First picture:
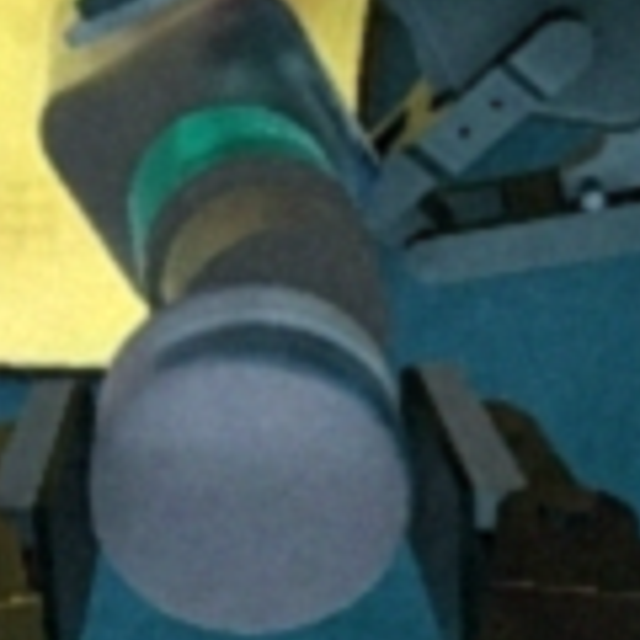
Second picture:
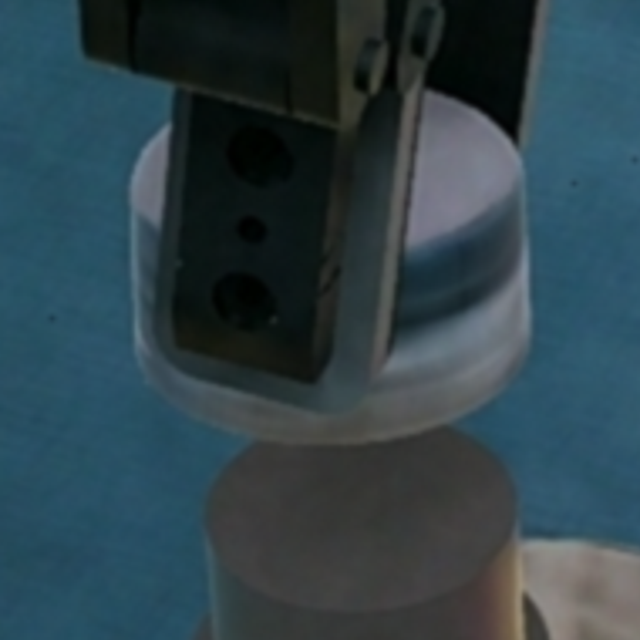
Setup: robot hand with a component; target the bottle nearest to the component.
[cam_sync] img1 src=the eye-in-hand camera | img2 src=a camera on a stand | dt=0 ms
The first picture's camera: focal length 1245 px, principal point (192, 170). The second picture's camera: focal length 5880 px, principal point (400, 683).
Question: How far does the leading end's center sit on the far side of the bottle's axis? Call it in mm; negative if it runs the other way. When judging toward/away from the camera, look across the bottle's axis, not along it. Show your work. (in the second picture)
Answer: The second picture: leading end at (333, 343), bottle at (361, 508)
The first picture: leading end at (246, 416), bottle at (284, 331)
Let g be the gap along the axis, d the offset away from the second picture's camera, and s the offset to the right in the second picture
s ≈ -1.7 mm
In the second picture it looks 16.6 mm out along the axis: 0.78 g + 0.62 d = 16.6
In the first picture it looks -8.6 mm across the axis (right is positive): -1.0 d - 0.08 s = -8.6
Solving: g = 14.3 mm, d = 8.7 mm
Answer: 8.7

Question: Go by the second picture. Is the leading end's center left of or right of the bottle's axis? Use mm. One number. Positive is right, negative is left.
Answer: -1.7

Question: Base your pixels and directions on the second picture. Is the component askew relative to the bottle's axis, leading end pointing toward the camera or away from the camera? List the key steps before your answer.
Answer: If it were straight, the component would be seen about 53° from end-on
It's seen about 59° from end-on
Its back end leans 59 - 53 = 6° away from the camera, so its leading end points toward the camera
Answer: toward

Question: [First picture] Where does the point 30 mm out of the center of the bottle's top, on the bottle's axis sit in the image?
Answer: (325, 440)

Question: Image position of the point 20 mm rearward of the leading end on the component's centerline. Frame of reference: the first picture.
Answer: (251, 503)

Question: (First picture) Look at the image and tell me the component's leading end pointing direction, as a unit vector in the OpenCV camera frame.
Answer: [0.02, -0.33, 0.94]

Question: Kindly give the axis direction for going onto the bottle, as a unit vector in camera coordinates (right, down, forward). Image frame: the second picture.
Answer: [0.05, 0.76, 0.65]

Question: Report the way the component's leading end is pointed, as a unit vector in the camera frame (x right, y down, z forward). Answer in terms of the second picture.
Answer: [0.02, 0.83, 0.56]

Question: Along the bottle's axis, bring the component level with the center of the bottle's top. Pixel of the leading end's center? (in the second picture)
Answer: (340, 456)

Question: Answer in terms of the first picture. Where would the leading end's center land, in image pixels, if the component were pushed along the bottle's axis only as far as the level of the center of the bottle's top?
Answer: (233, 366)
